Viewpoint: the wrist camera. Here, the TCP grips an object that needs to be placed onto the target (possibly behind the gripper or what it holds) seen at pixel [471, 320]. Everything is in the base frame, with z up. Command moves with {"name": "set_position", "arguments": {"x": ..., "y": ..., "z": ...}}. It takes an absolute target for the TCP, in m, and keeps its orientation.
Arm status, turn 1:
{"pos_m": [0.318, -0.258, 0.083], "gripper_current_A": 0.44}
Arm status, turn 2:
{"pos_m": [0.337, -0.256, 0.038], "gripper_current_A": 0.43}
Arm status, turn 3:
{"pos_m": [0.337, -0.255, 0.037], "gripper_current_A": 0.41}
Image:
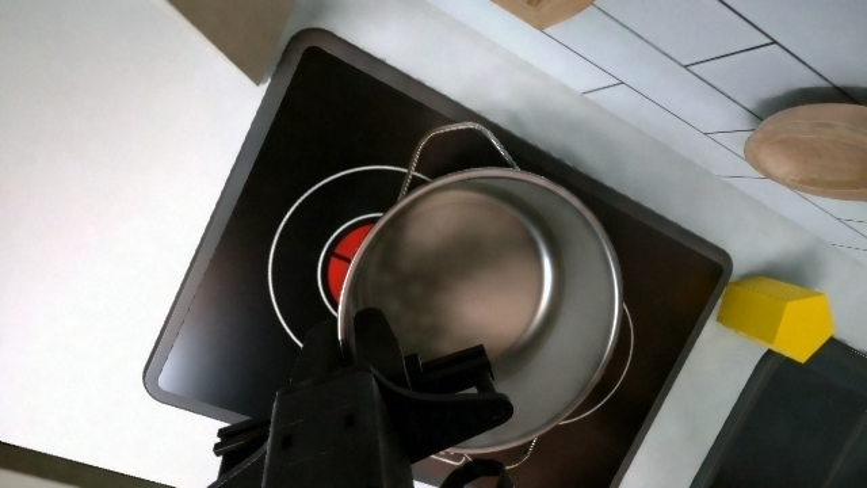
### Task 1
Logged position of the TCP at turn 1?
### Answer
[0.318, -0.258, 0.083]
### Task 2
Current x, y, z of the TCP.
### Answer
[0.337, -0.255, 0.037]
